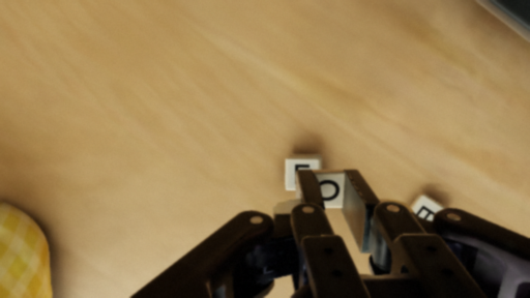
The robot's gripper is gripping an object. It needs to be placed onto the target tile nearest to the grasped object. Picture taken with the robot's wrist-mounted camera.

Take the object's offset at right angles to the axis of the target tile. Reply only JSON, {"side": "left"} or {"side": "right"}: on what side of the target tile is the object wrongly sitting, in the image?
{"side": "right"}
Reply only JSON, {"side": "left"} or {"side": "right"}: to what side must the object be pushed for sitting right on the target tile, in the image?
{"side": "left"}
